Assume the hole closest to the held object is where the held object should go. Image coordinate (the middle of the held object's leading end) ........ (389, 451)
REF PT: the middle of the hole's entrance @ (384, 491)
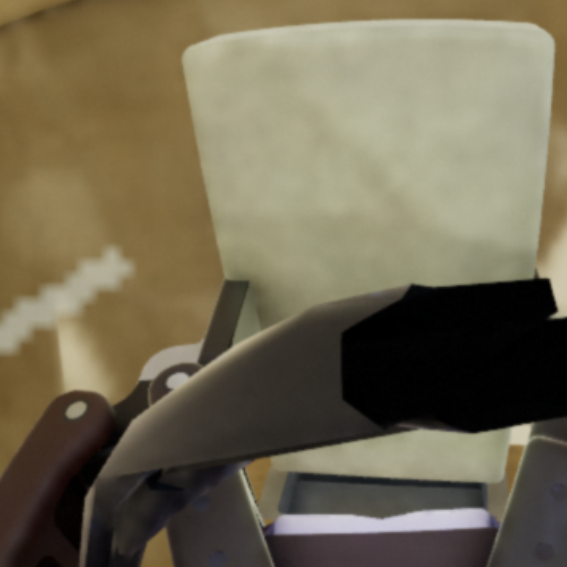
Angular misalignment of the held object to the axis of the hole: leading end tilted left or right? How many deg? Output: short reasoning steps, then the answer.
Leading end at (389, 451)
50 mm back along its center line: (382, 308)
If it were straight, that would be at (381, 303)
The difference has a component of 0.1 px right
At about 4.22 px/mm, that's 0.1 / 4.22 = 0.0 mm
Its back end leans asin(0.0 / 50) = 0° that way
Answer: 0 degrees

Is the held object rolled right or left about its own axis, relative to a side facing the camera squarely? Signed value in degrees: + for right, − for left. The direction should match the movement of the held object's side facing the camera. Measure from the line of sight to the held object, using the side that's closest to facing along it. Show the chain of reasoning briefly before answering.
Across its leading end, its midline runs from (281, 445) to (501, 456)
Square to the camera, that would run from (279, 456) to (499, 445)
So it's rolled about 8° left
Answer: -8

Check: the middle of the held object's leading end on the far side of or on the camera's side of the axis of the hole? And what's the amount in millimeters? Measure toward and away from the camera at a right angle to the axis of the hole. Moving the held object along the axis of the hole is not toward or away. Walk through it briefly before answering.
Leading end at (389, 451), hole at (384, 491)
Gap along the axis ≈ 22.0 mm
Pushed straight in, it lands at (391, 498)
Its miss has a component of 8.2 px towards the camera
Scale that way ≈ 2.35 px/mm
Offset = 8.2 / 2.35 = 3.5 mm
Answer: 3.5 mm to the camera's side

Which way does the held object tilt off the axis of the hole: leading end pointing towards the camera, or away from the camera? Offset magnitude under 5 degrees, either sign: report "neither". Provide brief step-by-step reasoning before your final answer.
If it were straight, the held object would be seen about 45° from end-on
It's seen about 42° from end-on
Its back end leans 45 - 42 = 3° towards the camera, so its leading end points away from the camera
Answer: neither

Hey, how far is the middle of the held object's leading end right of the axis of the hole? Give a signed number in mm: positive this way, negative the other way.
2.3

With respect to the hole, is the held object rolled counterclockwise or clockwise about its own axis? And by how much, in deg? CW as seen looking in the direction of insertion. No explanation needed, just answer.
1 degree clockwise
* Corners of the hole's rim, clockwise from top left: (291, 459), (486, 467), (488, 524), (276, 513)
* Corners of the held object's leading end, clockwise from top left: (289, 419), (499, 428), (502, 486), (272, 473)
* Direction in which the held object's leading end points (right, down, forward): [0.05, 0.73, 0.68]
